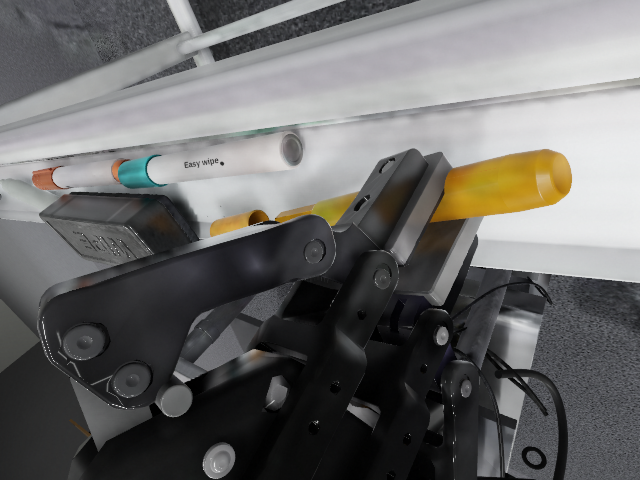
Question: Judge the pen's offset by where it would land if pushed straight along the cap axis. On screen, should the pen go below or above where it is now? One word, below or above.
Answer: above
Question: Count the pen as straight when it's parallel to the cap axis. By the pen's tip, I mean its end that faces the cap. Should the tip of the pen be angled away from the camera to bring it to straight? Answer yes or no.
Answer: no
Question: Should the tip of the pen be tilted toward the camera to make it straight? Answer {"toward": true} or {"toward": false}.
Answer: {"toward": true}
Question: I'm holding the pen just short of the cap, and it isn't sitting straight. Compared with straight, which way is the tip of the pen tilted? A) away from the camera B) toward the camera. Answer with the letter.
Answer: A
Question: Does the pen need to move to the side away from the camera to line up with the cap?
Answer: No
